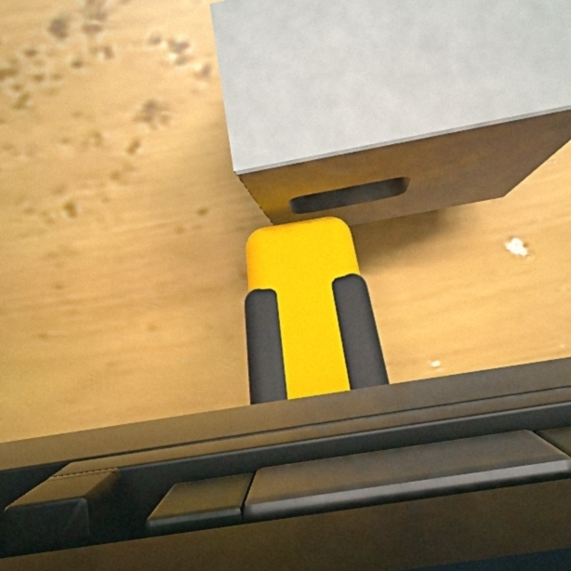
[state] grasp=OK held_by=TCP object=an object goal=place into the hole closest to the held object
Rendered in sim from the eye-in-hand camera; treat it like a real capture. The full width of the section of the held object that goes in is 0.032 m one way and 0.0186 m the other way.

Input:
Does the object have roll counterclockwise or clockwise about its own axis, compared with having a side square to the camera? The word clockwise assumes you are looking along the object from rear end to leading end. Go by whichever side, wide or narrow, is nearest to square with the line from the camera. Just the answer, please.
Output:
counterclockwise
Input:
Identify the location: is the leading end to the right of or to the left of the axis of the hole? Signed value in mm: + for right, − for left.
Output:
-16.2
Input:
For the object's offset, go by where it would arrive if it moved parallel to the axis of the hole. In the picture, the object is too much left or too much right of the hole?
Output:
Too much left
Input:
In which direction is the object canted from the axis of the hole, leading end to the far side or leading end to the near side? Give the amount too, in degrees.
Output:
22° to the far side
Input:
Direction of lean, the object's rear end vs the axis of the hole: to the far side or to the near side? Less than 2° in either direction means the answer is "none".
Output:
near side
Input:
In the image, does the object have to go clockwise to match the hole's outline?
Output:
No.
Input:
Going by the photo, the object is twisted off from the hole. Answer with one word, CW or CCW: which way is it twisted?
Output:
CW
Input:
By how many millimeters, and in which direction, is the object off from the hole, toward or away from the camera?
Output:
8.3 mm away from the camera
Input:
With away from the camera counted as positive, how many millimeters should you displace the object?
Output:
-8.3 mm
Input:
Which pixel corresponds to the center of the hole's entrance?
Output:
(348, 196)
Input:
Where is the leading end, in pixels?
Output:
(297, 231)
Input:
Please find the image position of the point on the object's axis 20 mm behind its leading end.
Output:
(306, 292)
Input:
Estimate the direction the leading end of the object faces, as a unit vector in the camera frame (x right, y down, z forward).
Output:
[-0.11, -0.80, 0.59]
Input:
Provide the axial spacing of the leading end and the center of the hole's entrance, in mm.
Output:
5.3
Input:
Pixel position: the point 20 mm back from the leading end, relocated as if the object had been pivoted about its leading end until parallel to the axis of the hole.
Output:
(308, 299)
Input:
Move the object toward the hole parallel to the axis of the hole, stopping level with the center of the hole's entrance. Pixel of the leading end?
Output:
(294, 214)
